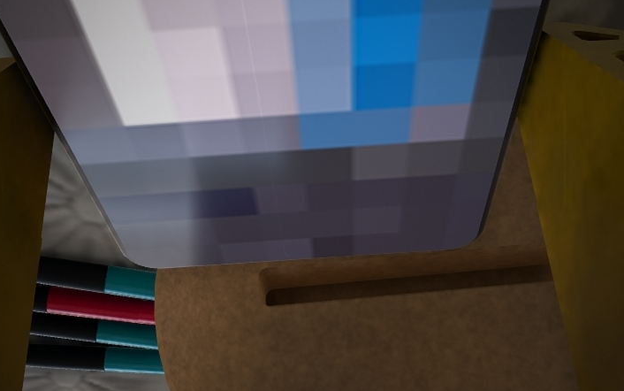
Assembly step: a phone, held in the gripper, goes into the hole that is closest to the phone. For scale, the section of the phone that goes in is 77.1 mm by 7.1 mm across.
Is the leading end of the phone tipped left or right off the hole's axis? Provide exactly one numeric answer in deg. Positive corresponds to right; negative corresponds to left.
0
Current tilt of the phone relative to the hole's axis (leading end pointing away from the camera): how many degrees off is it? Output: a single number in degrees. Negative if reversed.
-6
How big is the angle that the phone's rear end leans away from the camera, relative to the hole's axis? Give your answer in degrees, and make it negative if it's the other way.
6
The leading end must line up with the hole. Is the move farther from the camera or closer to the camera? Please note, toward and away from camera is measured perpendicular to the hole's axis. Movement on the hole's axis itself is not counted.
Farther
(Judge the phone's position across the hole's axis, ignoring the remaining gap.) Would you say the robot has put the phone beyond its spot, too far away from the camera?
No
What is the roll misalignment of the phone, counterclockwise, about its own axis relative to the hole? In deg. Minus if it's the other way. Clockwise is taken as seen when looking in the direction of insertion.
-1
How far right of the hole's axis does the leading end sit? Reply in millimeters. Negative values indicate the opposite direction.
-26.9
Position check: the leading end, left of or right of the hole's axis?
Left
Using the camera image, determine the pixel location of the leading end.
(304, 249)
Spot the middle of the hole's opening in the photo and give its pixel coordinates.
(418, 273)
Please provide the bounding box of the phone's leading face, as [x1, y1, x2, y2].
[145, 226, 464, 272]
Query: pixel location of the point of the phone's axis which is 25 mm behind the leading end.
(296, 186)
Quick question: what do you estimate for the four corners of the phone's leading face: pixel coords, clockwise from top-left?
(147, 246), (459, 226), (464, 251), (145, 272)
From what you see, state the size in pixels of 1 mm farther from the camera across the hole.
3.8
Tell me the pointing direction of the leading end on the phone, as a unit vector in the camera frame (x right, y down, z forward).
[0.03, 0.54, 0.84]
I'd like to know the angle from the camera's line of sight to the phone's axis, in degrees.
29
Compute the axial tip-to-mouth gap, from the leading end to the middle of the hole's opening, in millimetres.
23.5
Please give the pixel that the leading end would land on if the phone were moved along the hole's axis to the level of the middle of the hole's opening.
(310, 286)
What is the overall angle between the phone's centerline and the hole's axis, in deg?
6
